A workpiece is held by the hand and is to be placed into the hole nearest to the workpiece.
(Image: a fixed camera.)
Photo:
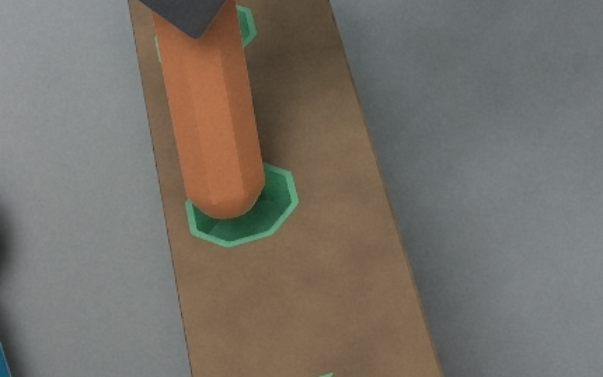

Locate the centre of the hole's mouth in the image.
(241, 202)

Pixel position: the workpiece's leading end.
(228, 205)

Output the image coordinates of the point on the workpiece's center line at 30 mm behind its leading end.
(207, 86)

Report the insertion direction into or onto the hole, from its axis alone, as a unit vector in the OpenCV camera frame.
[0.19, 0.71, 0.67]

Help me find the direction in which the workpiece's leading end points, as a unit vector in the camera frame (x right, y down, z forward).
[0.11, 0.86, 0.50]

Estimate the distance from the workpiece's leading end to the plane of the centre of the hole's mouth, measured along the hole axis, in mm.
1.6 mm

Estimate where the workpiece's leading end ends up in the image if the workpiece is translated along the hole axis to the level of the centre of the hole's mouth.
(230, 211)

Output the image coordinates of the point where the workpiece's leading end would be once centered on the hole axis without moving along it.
(239, 197)

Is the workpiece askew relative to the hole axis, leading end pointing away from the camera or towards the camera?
Towards

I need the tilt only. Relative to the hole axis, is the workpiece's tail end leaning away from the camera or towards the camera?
Away

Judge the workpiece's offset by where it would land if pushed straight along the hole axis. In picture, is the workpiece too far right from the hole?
No

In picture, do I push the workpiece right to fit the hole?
Yes

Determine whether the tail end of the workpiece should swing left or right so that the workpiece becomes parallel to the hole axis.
Left

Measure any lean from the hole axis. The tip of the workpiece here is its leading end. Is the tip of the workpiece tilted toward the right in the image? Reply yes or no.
no

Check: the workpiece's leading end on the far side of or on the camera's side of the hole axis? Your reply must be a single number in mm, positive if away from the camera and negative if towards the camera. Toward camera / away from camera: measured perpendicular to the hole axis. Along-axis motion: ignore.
-1.3

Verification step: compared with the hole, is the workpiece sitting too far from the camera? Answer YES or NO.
NO

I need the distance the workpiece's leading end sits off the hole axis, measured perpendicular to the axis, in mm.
3.1 mm
